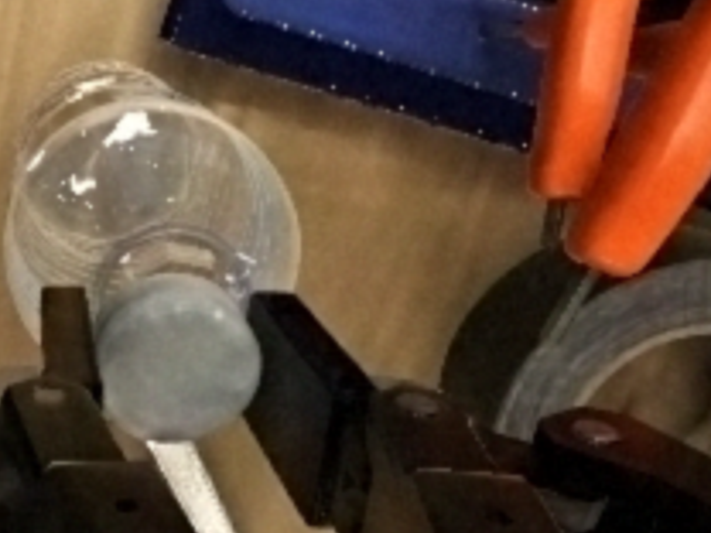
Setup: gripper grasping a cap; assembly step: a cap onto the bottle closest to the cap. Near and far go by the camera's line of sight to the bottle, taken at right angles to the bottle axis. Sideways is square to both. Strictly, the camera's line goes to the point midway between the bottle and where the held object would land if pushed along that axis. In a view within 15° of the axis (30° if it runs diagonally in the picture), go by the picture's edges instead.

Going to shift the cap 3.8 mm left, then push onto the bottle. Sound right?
No. That move goes the wrong way. Swing the cap's rear end 11° to the near side, pivoting on its leading end. Move the cap 3.8 mm right. Then push it straight on.
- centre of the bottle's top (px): (178, 312)
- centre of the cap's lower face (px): (165, 344)
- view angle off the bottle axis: 20°
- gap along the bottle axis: 12.2 mm
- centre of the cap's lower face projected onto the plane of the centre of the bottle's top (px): (157, 320)
